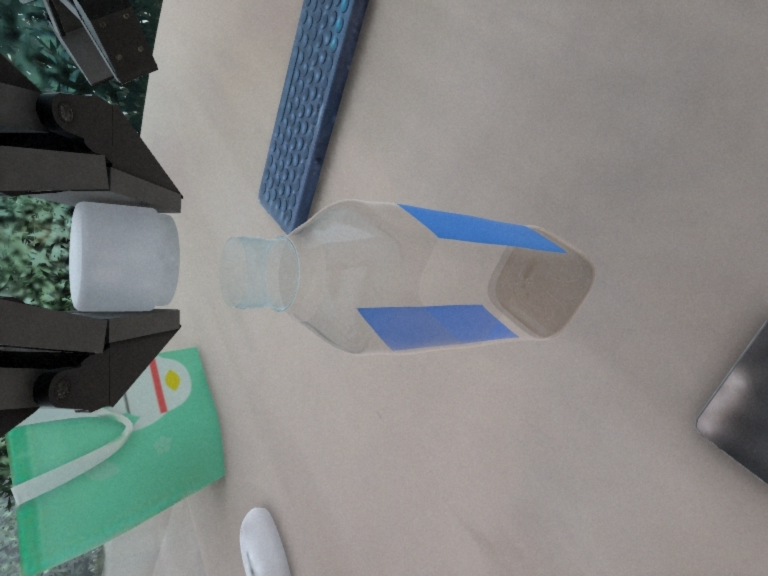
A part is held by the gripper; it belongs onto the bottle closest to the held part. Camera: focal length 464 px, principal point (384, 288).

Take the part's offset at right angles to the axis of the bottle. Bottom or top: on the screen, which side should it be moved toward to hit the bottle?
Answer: bottom
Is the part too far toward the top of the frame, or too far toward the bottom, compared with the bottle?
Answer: Too far toward the top
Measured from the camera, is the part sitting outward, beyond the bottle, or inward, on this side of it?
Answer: Inward
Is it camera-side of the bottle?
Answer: Yes.
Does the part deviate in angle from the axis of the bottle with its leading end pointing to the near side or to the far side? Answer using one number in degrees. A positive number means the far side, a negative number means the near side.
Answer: 0
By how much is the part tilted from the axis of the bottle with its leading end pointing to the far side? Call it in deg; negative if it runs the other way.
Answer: 0
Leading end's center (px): (166, 260)
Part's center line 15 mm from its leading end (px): (113, 257)
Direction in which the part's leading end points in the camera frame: [0.77, 0.01, 0.64]
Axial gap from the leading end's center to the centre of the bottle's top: 24.4 mm
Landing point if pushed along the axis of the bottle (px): (240, 263)
